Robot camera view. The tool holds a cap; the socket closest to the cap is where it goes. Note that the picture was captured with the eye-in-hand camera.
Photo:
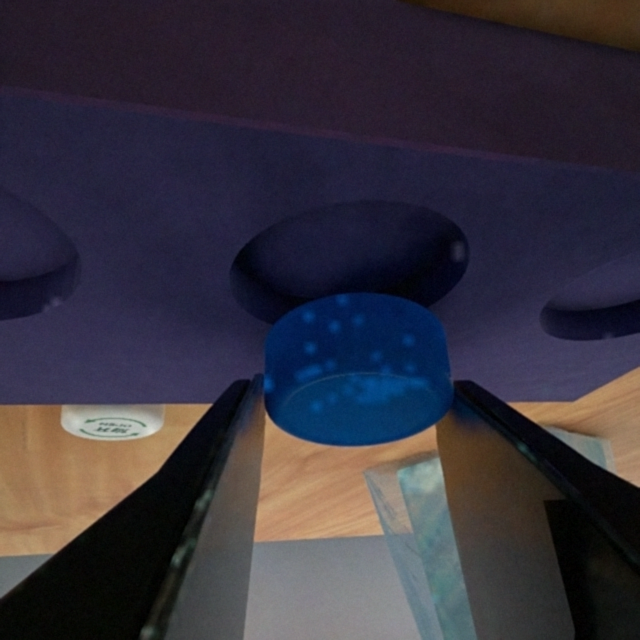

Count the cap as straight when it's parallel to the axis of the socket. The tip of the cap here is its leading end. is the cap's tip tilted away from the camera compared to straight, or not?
yes
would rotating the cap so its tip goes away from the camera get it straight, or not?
no
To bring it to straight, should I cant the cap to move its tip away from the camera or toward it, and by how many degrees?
Tip toward the camera, 9°
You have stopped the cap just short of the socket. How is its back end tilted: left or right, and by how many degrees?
Left, 3°
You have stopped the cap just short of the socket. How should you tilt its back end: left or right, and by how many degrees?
Right, 3°
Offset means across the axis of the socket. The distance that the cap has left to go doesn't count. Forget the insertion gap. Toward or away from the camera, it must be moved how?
Toward the camera
